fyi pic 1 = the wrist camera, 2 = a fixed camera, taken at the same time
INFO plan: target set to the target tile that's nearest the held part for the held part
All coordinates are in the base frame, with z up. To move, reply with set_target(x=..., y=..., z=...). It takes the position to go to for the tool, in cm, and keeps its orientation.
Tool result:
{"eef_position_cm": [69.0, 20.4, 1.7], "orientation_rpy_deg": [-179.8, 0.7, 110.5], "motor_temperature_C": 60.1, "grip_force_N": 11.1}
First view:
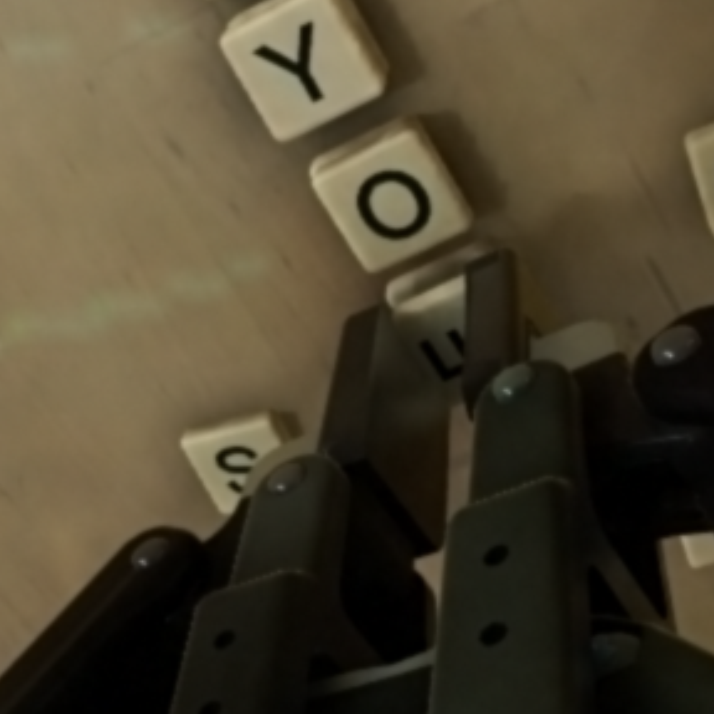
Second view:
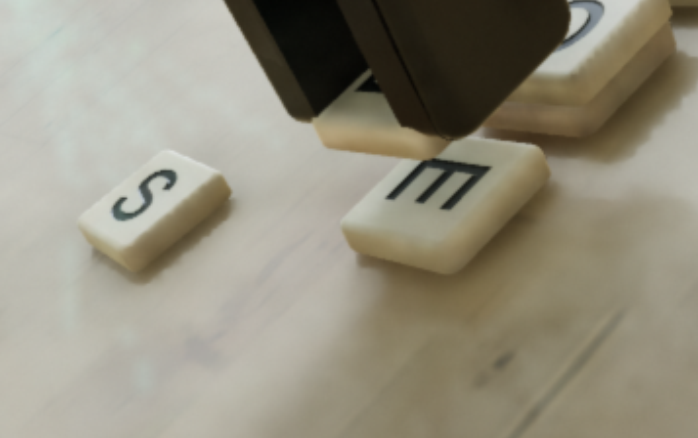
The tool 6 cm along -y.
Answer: set_target(x=69.0, y=14.4, z=1.7)

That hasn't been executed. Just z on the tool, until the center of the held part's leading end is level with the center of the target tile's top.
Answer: set_target(x=69.0, y=20.4, z=0.7)
